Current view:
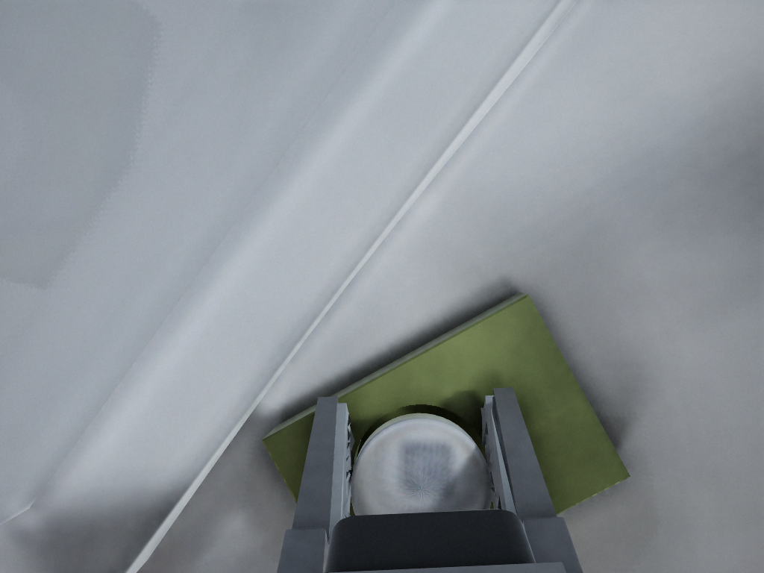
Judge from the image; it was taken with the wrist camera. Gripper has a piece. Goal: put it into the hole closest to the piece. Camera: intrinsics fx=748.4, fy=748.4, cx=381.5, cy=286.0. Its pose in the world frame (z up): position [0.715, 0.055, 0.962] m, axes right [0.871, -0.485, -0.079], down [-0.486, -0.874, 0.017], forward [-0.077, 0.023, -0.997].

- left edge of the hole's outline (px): (353, 464)
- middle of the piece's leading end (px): (419, 480)
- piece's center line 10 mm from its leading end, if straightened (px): (418, 492)
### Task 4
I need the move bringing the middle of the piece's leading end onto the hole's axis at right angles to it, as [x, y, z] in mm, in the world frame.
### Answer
[0.0, -0.3, 0.0]
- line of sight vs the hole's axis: 15 degrees
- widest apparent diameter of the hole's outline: 139 px
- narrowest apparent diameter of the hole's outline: 135 px
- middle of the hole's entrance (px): (421, 473)
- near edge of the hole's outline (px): (428, 404)
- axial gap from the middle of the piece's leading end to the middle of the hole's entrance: 7 mm
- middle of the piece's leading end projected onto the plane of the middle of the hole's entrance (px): (420, 472)
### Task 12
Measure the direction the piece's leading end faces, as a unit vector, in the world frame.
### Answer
[-0.10, -0.09, -0.99]
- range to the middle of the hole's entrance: 18.5 cm
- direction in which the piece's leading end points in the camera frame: [0.03, 0.11, 0.99]
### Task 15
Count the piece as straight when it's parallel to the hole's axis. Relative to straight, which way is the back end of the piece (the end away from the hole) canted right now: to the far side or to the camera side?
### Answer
Camera side
